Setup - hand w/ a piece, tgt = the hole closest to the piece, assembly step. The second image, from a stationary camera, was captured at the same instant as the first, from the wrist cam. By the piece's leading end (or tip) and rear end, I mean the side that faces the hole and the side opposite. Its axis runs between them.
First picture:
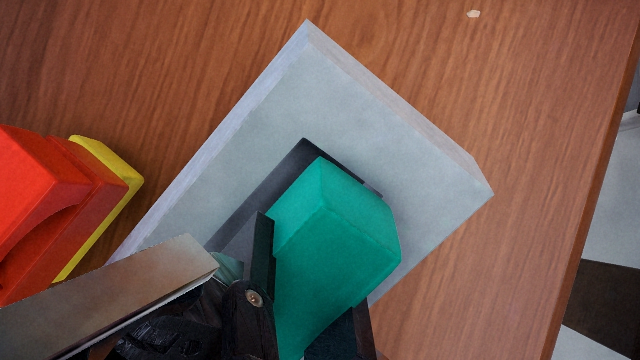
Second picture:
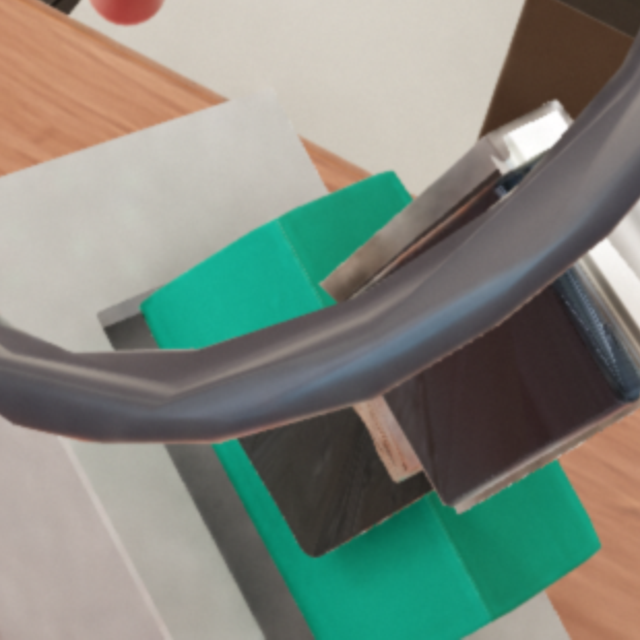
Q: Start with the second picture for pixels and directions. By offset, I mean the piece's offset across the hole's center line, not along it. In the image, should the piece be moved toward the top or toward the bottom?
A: Bottom

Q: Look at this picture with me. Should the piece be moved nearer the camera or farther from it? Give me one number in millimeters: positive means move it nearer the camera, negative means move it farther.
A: +6 mm

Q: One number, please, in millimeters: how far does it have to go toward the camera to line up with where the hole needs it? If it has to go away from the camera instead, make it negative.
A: +6 mm
